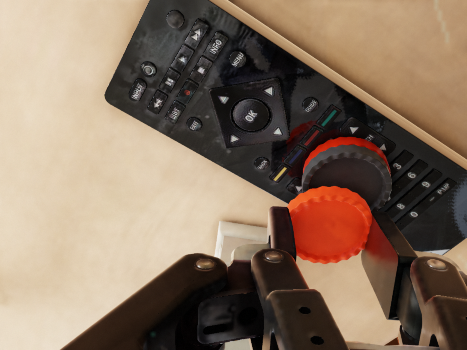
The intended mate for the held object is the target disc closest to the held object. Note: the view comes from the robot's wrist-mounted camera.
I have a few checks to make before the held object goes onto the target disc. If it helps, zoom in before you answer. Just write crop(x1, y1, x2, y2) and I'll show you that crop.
crop(220, 90, 450, 320)
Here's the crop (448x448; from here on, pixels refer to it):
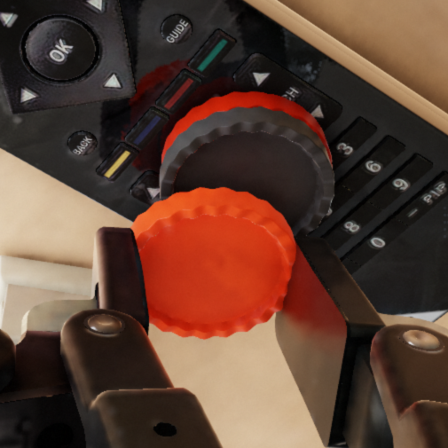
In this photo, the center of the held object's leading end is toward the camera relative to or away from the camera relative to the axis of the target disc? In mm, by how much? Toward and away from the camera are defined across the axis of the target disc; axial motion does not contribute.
6.3 mm away
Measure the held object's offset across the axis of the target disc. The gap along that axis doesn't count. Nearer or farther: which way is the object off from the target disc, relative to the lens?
Farther
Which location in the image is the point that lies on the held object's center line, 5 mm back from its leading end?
(208, 272)
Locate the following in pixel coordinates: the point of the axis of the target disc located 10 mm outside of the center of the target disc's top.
(252, 228)
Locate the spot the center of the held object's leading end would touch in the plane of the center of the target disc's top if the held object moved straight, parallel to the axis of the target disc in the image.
(202, 226)
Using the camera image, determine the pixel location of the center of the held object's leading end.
(205, 254)
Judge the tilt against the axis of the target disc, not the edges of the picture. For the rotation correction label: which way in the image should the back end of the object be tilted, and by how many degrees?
Left, 3°
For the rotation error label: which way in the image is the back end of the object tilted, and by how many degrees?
Right, 3°
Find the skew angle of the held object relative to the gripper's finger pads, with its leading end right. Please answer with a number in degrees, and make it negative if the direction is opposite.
0
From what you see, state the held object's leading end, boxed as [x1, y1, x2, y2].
[119, 186, 294, 316]
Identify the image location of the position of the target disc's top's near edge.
(237, 123)
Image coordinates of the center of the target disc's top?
(246, 195)
